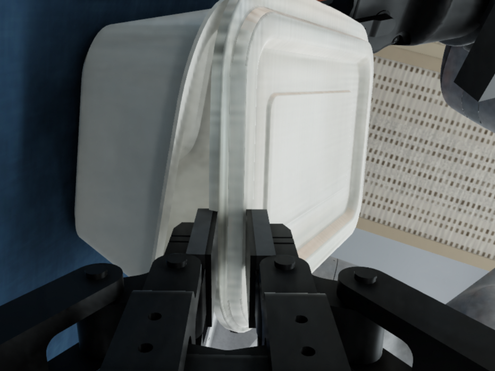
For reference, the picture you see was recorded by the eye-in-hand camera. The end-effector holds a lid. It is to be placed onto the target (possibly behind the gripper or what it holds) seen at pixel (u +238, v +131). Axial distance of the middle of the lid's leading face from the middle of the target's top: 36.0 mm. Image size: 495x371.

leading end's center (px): (309, 150)
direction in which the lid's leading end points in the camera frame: [-0.87, -0.14, 0.47]
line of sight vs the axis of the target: 79°
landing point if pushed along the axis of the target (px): (239, 128)
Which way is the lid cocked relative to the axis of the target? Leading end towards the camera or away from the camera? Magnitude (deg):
away, 17°
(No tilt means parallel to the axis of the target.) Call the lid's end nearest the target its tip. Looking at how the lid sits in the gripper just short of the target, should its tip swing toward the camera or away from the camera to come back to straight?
Its tip should swing 17° toward the camera.
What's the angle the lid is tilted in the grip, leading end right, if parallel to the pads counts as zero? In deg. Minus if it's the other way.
-62
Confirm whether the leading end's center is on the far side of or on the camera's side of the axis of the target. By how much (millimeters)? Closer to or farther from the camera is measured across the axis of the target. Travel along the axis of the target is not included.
Can't tell exactly from this view: probably between 1.0 mm to the camera's side and 10.0 mm to the far side. I'd look again from closer, or from another side.
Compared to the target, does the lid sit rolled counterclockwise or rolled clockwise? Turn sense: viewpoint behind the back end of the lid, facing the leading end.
clockwise
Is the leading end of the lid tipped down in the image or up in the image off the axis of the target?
down
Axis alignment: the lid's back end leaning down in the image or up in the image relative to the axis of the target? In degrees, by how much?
up, 11°
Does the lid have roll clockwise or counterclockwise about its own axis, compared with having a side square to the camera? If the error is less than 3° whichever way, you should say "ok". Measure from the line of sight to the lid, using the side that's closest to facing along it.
counterclockwise
